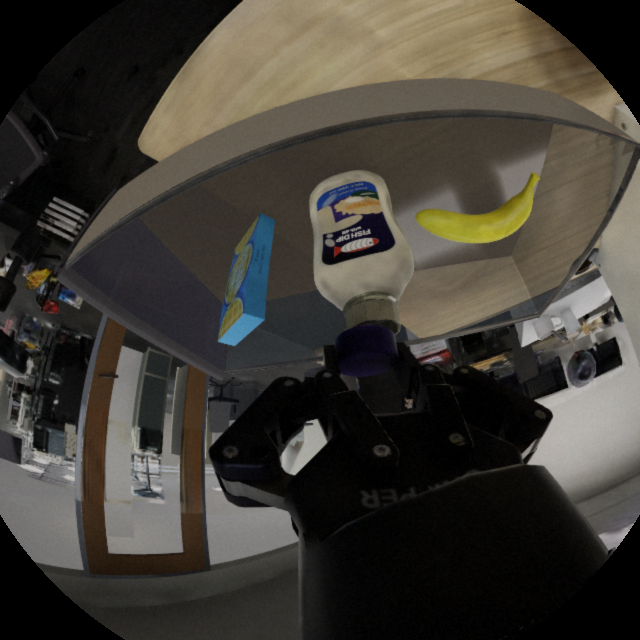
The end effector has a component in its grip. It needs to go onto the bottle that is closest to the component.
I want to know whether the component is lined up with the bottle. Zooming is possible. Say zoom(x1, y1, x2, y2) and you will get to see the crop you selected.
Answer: zoom(310, 250, 470, 410)
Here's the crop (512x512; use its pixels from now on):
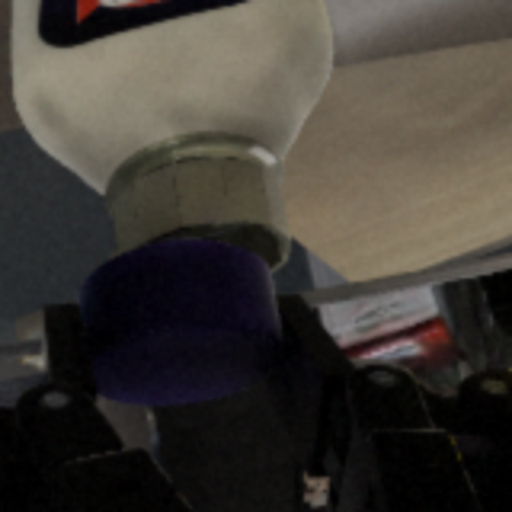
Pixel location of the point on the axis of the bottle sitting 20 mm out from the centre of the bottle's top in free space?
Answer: (220, 355)
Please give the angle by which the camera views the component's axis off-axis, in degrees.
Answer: 63°
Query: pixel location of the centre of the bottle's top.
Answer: (206, 263)
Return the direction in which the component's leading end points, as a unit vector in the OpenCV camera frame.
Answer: [-0.04, -0.85, 0.53]
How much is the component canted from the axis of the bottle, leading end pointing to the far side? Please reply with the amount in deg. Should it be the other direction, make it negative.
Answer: 4
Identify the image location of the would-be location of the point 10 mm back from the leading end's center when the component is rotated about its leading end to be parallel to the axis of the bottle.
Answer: (179, 336)
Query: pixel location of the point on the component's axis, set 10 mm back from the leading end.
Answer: (178, 335)
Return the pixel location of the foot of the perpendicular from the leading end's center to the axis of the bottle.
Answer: (209, 285)
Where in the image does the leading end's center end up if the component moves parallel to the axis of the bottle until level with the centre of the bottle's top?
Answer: (170, 269)
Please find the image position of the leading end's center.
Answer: (173, 291)
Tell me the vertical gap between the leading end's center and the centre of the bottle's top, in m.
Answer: 0.005 m
